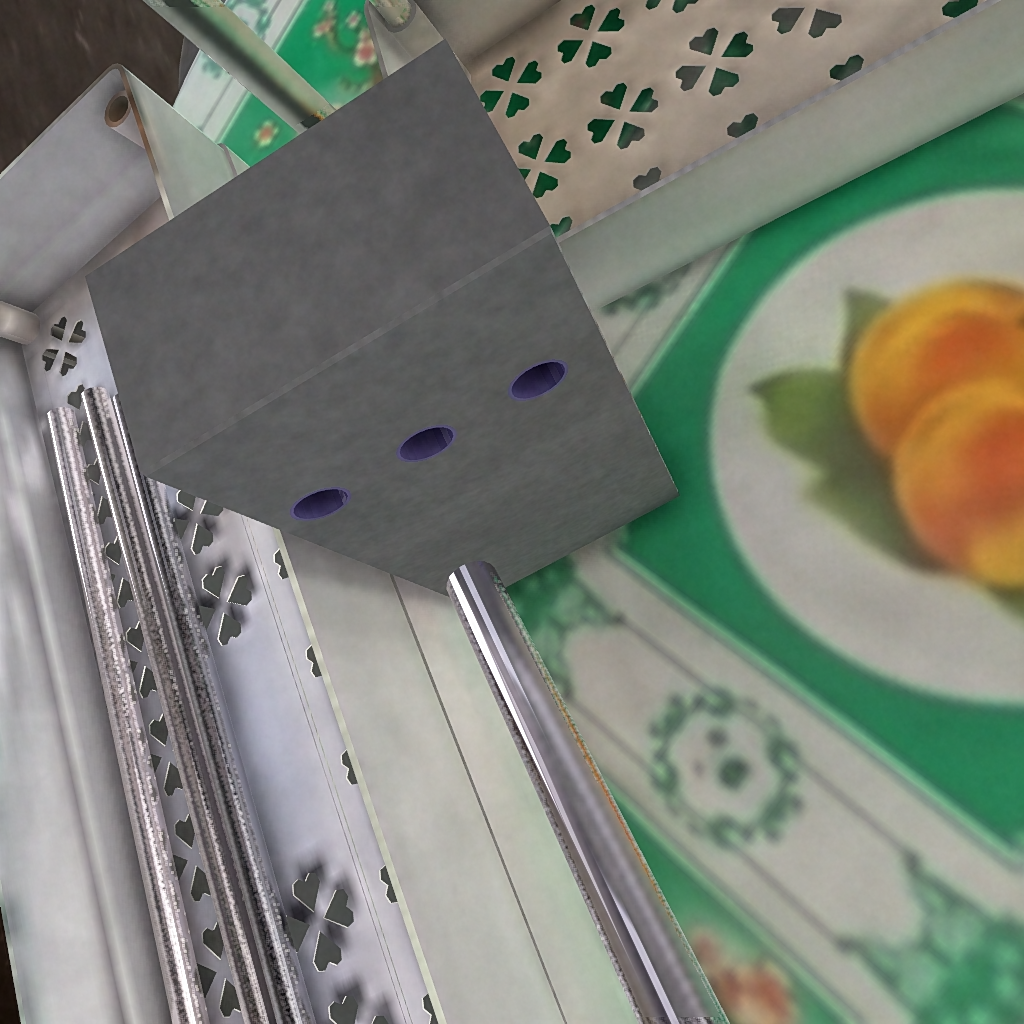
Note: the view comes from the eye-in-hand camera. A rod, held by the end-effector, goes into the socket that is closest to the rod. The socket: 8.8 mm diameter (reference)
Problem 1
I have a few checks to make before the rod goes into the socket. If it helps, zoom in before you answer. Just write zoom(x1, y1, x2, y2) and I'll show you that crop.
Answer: zoom(240, 350, 680, 790)
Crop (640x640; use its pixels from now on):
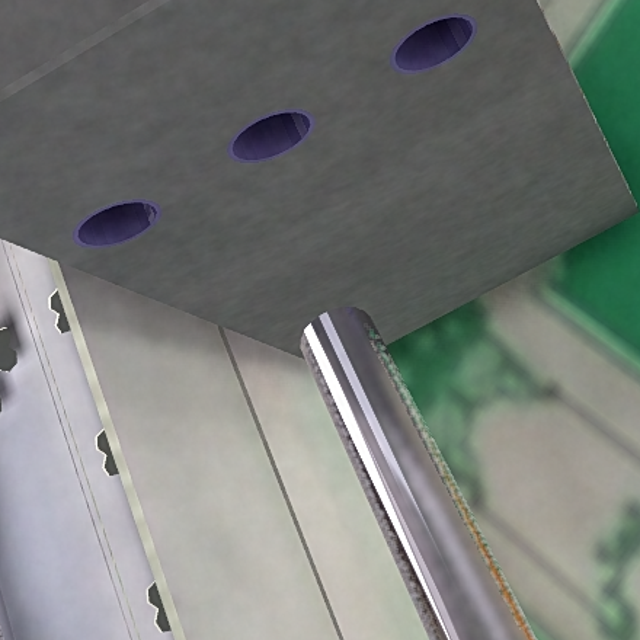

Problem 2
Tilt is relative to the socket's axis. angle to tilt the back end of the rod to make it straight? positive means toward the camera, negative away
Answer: -25°

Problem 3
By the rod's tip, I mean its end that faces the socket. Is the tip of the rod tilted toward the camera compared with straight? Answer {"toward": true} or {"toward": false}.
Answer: {"toward": false}

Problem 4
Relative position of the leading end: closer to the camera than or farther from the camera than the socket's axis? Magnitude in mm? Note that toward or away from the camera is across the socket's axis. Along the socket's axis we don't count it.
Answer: 3 mm closer

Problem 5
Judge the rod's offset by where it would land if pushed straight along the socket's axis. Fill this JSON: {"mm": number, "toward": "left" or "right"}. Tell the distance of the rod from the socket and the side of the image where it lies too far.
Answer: {"mm": 2, "toward": "left"}

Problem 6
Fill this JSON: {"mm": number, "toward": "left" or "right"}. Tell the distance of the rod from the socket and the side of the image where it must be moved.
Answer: {"mm": 2, "toward": "right"}

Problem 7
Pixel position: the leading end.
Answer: [337, 336]

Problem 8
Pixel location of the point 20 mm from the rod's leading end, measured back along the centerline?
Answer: [411, 491]

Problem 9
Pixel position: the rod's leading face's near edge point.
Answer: [325, 312]

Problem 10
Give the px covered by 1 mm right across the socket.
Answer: 9.3

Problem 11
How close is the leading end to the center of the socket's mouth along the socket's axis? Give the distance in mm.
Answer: 25 mm

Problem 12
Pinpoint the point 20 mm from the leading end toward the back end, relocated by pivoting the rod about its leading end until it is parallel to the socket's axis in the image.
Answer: [418, 526]

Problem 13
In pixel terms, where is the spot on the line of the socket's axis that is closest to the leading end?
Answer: [358, 337]

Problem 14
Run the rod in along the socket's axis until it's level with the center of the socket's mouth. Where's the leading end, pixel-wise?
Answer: [249, 130]

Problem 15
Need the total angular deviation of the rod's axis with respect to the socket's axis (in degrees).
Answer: 25
